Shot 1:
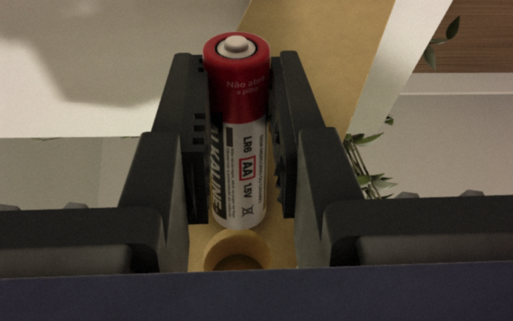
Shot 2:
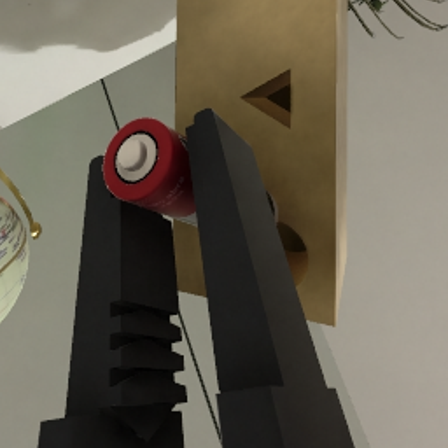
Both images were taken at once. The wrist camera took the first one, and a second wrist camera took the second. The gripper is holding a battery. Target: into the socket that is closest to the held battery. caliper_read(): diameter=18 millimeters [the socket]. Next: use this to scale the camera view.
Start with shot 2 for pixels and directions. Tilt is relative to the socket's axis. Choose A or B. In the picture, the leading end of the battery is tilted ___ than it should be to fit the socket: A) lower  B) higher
A

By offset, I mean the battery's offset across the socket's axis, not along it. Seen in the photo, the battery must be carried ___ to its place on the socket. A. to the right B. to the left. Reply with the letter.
A

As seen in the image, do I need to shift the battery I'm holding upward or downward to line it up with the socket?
downward

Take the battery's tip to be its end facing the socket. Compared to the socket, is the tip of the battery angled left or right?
Right.
